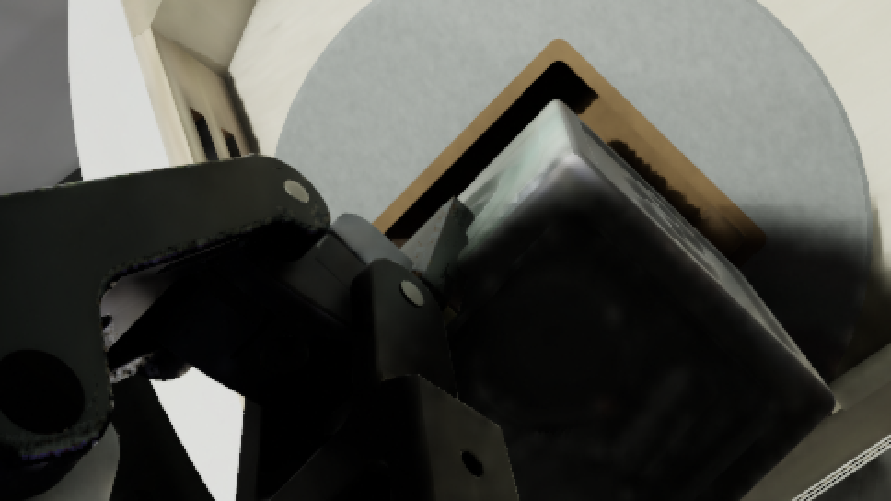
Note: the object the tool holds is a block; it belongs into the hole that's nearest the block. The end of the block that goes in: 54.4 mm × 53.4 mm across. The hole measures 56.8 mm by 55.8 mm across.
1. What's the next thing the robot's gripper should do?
Tilt the block's tail end 4° to the left and 4° further from the camera, pivoting on its leading end. Move the block 4.8 mm nearer to the camera. Then push it straight in.
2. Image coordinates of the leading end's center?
(557, 278)
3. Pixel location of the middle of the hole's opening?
(559, 238)
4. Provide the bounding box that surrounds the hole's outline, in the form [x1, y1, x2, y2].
[379, 56, 747, 410]
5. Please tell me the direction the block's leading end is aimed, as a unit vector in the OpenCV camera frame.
[0.03, -0.06, 1.00]
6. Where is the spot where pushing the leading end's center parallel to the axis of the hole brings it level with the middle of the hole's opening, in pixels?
(558, 259)
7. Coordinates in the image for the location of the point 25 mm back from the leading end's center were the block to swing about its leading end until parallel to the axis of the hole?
(554, 337)
